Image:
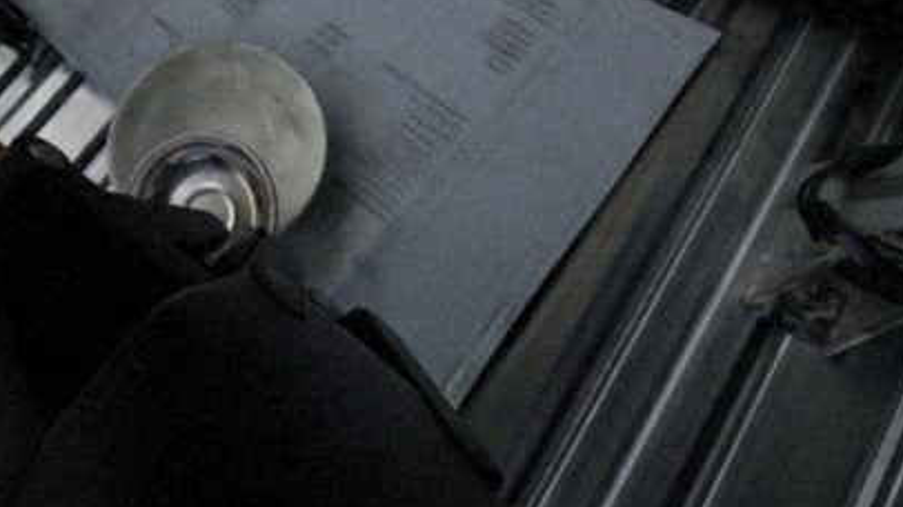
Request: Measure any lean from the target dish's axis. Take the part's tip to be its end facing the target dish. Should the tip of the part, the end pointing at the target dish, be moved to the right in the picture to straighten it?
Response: No
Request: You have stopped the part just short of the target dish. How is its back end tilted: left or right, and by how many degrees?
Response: Left, 7°
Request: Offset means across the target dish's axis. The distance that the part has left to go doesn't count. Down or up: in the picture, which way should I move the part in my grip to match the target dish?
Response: up
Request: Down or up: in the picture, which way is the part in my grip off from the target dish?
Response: down
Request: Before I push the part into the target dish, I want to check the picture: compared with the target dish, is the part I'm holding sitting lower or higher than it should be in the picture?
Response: lower
